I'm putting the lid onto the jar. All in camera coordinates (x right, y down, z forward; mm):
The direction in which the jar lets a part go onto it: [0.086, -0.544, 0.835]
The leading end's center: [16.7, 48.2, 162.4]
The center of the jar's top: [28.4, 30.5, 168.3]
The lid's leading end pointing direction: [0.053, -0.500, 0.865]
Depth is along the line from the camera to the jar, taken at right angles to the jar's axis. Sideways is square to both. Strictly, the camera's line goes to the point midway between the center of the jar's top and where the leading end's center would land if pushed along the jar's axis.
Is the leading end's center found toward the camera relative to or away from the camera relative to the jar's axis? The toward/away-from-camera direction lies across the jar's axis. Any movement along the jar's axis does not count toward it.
Away
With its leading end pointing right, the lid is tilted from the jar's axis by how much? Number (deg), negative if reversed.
-2.2
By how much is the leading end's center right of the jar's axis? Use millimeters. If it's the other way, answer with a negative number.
-11.5
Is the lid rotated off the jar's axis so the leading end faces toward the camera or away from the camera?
Away
